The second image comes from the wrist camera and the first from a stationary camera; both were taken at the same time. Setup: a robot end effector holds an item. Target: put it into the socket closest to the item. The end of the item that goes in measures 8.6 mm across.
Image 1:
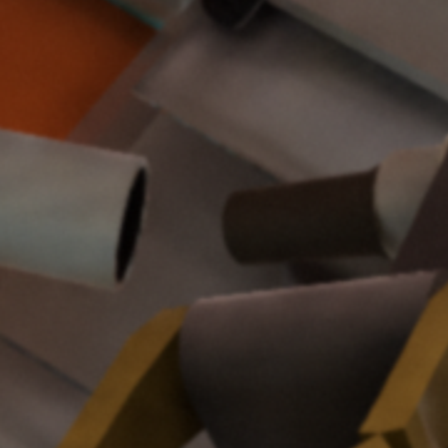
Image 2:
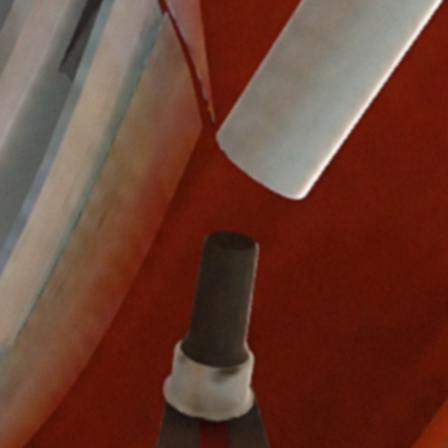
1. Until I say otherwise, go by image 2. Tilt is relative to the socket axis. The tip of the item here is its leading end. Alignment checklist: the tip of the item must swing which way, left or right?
right

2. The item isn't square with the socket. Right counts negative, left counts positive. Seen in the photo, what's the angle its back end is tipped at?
-23.5°

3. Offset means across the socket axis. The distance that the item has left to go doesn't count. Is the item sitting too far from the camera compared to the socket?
Yes

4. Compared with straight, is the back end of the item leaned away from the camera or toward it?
Away from the camera

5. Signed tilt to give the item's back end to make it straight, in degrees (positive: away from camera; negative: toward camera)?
-4.7°

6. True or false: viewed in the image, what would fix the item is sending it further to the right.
False

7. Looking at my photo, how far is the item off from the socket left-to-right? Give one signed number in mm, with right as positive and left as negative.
+2.4 mm
